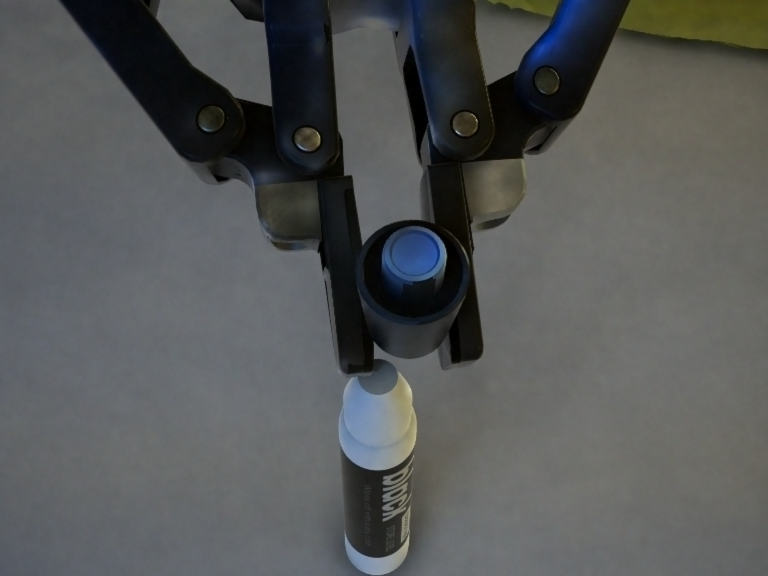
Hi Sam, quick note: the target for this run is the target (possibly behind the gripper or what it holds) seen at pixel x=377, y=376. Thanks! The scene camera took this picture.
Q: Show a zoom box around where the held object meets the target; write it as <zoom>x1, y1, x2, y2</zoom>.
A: <zoom>280, 160, 530, 410</zoom>
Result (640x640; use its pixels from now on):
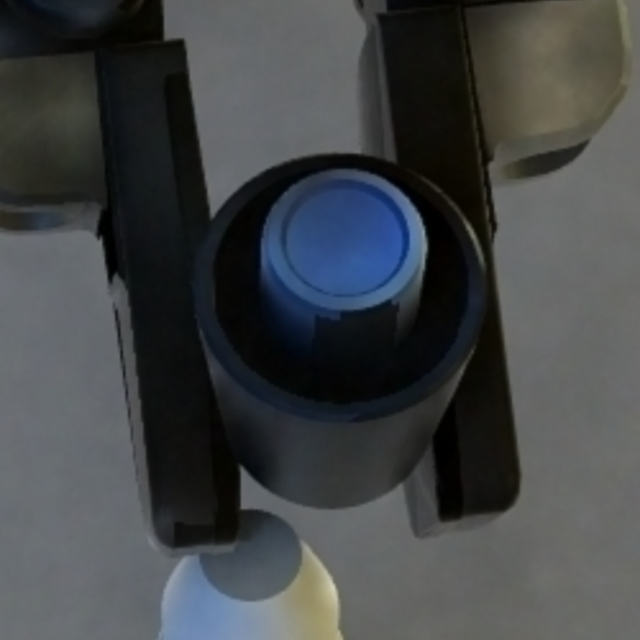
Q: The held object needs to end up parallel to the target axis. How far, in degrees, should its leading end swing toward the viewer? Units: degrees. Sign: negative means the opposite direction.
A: +9
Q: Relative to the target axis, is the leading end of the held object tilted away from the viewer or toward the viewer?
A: away
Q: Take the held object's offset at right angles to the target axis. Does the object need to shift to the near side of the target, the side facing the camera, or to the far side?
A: near
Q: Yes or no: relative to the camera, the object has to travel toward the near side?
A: Yes
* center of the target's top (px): (250, 554)
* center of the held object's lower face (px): (328, 412)
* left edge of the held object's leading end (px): (221, 408)
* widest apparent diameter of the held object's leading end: 213 px
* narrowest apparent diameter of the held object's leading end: 198 px
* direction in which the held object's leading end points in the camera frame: [-0.01, 0.38, 0.92]
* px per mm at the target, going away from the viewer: 11.6
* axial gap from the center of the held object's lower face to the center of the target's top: 16.5 mm
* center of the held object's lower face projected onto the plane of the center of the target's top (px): (322, 516)
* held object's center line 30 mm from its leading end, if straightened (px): (341, 176)
